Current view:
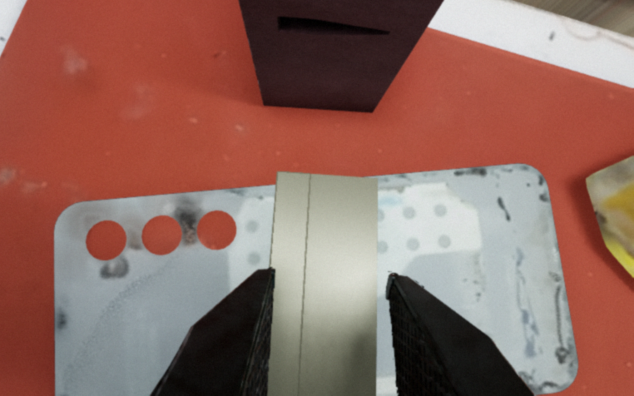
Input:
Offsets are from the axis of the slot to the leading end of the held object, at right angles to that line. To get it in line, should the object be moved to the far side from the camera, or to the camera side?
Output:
To the far side from the camera, 1.6 mm.
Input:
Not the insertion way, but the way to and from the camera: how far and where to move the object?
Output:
1.6 mm farther from the camera
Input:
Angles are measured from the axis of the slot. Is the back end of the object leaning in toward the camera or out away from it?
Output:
toward
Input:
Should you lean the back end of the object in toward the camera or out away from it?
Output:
away
